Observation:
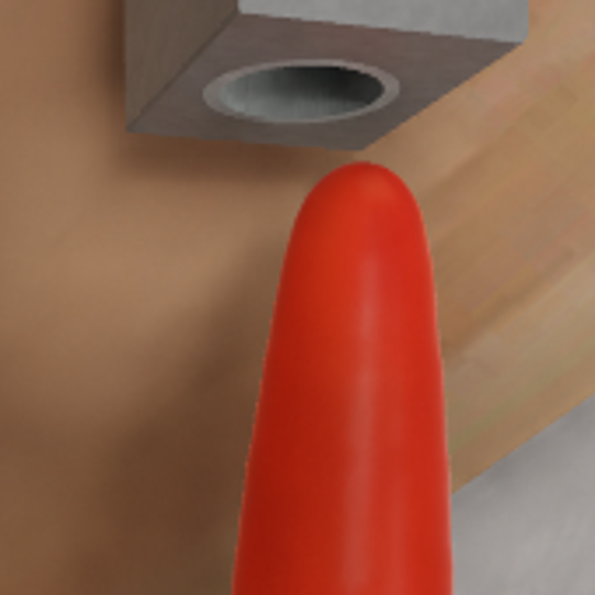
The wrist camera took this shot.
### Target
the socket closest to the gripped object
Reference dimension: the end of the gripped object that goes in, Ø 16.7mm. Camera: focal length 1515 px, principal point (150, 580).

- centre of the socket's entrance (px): (301, 93)
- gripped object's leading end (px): (360, 162)
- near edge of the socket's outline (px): (299, 65)
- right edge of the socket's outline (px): (384, 89)
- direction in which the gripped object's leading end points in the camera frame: [-0.01, -0.98, -0.19]
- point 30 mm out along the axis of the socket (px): (302, 350)
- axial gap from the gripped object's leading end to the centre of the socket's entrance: 8.5 mm
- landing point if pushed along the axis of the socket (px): (360, 87)
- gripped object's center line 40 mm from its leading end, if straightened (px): (363, 509)

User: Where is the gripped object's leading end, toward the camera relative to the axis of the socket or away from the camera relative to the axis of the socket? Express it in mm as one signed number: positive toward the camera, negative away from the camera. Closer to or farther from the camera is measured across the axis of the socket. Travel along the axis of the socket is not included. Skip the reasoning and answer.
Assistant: 1.0

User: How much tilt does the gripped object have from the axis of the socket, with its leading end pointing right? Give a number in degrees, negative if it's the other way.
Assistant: 1

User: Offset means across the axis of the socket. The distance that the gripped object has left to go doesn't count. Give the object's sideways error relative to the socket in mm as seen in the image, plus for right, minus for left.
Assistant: +6.8 mm

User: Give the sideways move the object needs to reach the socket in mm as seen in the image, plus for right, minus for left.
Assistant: -6.8 mm

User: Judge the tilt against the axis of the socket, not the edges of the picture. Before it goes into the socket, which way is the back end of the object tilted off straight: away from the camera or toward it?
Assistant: The back end is tilted 11° away from the camera.

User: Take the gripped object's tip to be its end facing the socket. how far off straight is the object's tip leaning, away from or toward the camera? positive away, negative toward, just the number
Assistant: -11°
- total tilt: 11 degrees
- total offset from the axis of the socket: 6.9 mm
